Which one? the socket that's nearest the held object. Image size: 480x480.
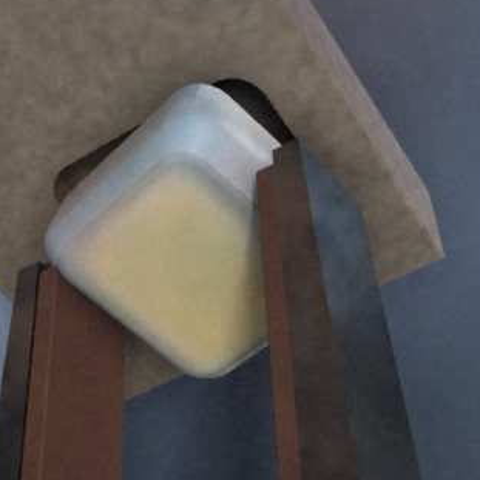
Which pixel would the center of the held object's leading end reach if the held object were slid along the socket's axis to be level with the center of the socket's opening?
(211, 204)

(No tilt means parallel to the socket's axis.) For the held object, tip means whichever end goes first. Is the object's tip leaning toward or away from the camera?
It's leaning away from the camera.

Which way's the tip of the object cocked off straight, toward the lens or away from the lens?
Away

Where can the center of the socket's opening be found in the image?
(207, 213)

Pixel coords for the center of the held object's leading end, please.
(210, 219)

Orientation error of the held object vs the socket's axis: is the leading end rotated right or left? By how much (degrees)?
8° right

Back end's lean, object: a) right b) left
b

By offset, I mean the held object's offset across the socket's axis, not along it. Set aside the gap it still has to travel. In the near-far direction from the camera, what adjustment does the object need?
Move it farther from the camera.

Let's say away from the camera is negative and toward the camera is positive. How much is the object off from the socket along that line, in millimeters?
+1.8 mm

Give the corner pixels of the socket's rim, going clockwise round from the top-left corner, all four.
(37, 180), (244, 65), (369, 245), (177, 335)

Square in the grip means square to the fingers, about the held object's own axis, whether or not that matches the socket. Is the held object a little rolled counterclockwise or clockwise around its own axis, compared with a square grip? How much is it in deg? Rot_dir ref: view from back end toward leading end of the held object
14° counterclockwise

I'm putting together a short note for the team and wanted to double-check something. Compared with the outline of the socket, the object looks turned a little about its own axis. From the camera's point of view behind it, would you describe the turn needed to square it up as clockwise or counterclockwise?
Clockwise

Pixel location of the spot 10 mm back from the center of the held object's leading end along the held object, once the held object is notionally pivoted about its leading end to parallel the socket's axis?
(207, 263)

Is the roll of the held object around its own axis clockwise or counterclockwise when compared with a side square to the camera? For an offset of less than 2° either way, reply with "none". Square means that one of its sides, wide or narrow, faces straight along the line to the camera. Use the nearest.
Clockwise

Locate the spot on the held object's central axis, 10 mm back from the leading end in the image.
(197, 260)

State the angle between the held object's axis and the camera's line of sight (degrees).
36

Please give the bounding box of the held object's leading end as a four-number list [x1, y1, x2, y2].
[49, 65, 378, 345]
